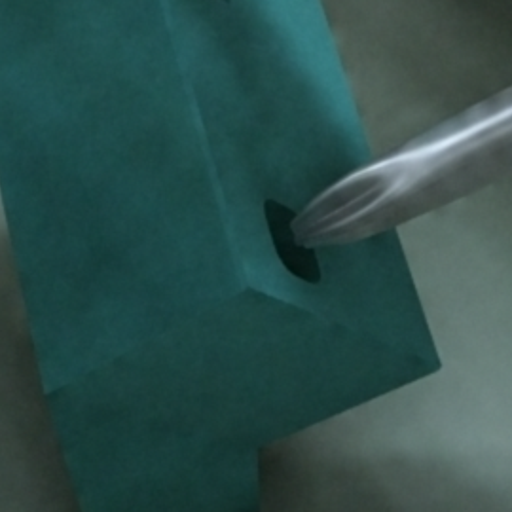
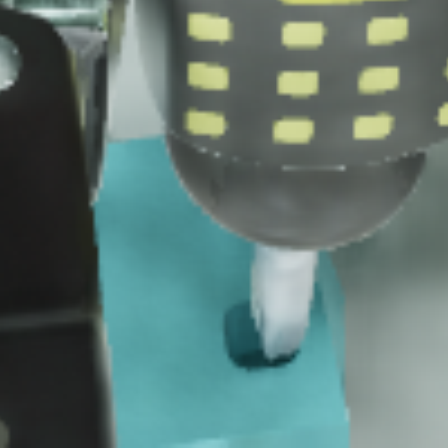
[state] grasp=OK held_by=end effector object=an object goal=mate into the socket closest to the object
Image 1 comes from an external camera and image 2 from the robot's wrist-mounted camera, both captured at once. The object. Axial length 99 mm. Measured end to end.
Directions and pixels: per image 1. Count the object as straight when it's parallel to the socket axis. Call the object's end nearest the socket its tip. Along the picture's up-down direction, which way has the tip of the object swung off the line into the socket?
Upward
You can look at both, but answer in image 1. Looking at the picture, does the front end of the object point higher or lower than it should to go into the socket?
higher
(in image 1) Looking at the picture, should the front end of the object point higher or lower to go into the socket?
lower
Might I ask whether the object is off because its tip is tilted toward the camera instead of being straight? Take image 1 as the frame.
No
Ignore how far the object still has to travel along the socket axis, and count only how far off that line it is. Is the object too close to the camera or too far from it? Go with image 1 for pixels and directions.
Too close
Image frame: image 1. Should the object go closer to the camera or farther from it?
Farther
